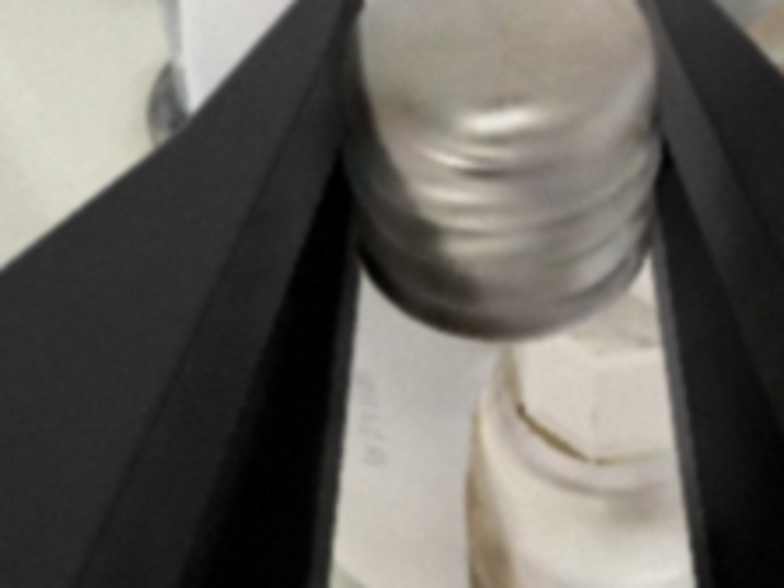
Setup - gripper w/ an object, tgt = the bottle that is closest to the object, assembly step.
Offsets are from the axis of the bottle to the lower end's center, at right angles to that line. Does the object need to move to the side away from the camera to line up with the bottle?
Yes
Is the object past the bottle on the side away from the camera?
No
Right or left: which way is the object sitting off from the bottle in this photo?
left
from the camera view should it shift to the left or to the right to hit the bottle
to the right
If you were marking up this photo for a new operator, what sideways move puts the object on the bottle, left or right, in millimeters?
Right, 10.4 mm
